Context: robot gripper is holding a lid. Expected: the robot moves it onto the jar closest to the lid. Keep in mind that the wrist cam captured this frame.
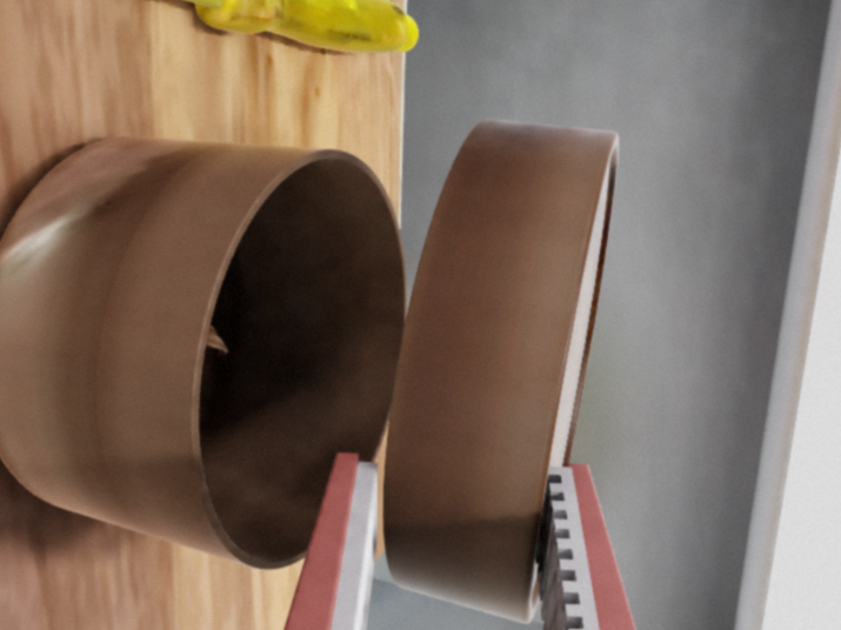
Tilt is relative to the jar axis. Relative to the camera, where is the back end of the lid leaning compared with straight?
Away from the camera

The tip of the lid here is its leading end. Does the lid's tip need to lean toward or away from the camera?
It needs to lean away from the camera.

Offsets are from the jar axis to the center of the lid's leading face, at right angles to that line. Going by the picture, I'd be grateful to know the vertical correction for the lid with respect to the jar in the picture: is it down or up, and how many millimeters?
Down, 6 mm

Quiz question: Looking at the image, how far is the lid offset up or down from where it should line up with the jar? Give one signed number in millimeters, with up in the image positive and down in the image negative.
+6 mm

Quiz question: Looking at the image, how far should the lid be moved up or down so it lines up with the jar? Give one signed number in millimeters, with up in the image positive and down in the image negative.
-6 mm

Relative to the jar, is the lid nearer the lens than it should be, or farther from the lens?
Nearer
